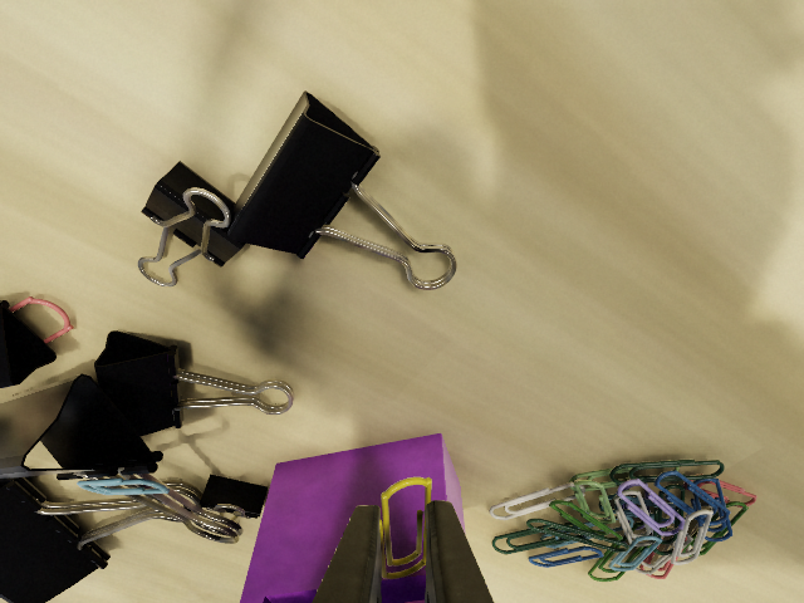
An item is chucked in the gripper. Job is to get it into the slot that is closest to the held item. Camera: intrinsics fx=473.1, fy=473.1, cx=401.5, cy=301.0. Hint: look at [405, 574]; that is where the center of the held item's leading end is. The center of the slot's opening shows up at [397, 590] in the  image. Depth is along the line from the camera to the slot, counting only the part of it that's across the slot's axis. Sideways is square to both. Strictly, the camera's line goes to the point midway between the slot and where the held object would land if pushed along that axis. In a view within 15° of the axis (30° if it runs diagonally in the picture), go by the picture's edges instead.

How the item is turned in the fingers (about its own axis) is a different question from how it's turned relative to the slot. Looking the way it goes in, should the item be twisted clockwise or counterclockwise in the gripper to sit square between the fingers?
It should be twisted clockwise in the gripper.

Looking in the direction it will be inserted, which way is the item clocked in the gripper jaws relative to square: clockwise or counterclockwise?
Counterclockwise

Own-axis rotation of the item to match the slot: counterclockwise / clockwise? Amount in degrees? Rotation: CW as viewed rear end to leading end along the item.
clockwise, 17°

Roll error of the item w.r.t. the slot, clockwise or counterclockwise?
counterclockwise

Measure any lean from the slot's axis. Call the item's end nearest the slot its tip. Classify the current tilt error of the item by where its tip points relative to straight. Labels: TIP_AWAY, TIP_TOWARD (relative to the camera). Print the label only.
TIP_AWAY

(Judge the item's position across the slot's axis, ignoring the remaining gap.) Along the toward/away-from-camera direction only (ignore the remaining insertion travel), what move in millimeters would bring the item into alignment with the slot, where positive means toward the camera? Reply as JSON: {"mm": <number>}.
{"mm": 1}

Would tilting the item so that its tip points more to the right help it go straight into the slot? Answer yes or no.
yes

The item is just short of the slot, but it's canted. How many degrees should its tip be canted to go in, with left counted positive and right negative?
-10°

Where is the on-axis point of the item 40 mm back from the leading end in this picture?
[402, 485]

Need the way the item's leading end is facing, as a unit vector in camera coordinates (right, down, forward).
[0.01, 0.77, 0.64]

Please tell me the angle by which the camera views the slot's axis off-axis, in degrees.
29°

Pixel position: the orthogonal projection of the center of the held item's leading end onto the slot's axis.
[396, 588]
